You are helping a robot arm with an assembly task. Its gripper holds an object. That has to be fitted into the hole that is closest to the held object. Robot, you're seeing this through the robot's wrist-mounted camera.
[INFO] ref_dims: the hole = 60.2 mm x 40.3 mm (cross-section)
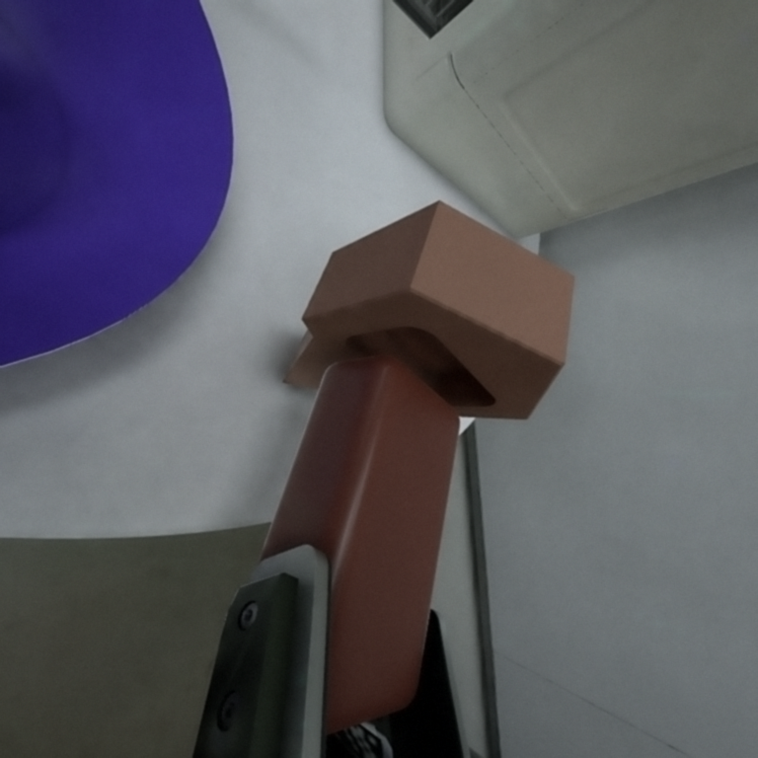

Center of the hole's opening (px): (422, 374)
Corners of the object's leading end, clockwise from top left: (333, 359), (391, 349), (458, 408), (404, 409)
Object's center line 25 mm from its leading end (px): (383, 445)
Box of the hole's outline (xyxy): [335, 322, 503, 407]
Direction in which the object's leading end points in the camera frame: [0.25, -0.89, 0.38]
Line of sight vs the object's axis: 67.5°
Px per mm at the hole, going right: 2.6
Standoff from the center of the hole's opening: 5.7 mm
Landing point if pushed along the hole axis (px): (403, 372)
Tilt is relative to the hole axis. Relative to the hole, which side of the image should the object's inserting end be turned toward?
Right
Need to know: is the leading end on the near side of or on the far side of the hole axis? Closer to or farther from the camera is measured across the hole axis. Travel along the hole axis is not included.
Far side
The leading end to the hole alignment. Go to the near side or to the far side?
Near side
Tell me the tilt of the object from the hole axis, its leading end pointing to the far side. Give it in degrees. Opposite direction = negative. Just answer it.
+1.2
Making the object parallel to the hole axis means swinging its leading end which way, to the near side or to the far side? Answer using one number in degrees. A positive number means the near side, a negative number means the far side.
+1.2
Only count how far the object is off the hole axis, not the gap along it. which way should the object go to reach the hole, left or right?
right
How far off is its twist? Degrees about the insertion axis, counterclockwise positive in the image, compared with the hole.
-2.0
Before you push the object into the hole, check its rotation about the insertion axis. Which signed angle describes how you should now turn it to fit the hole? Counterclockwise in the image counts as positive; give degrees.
+2.0°
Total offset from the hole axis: 8.5 mm
